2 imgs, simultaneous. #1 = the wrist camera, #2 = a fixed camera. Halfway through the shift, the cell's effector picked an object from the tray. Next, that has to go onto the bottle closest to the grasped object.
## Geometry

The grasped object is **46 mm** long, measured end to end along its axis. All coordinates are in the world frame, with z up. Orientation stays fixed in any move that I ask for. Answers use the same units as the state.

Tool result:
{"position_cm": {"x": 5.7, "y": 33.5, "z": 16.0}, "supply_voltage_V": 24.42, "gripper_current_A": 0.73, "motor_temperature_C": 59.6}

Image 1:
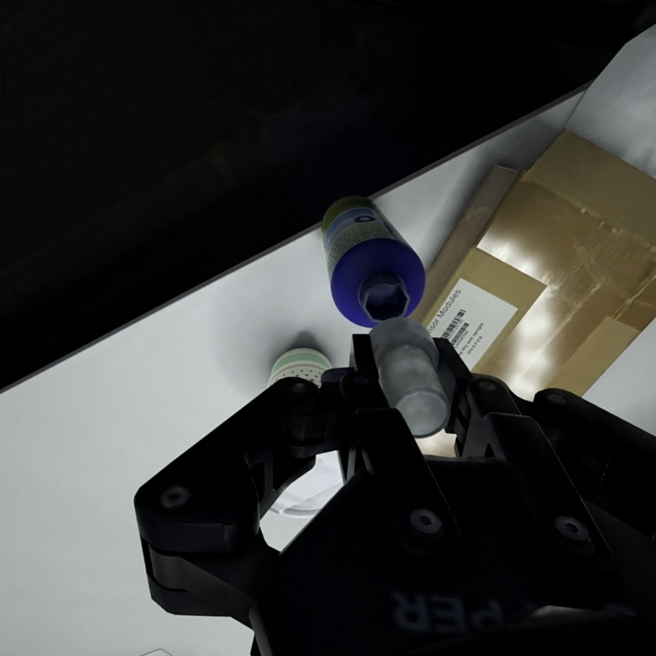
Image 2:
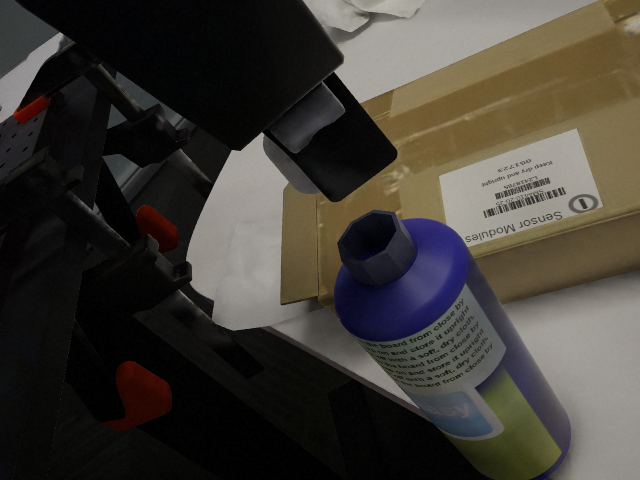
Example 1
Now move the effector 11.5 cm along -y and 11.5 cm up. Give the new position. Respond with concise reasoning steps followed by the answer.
Now at {"x": 5.7, "y": 33.5, "z": 16.0}
Move by {"x": 0.0, "y": -11.5, "z": 11.5}
x: 5.7 + 0.0 = 5.7
y: 33.5 - 11.5 = 22.0
z: 16.0 + 11.5 = 27.5
Answer: {"x": 5.7, "y": 22.0, "z": 27.5}

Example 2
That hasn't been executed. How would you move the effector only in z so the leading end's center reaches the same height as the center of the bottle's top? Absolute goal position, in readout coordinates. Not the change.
{"x": 5.7, "y": 33.5, "z": 12.6}
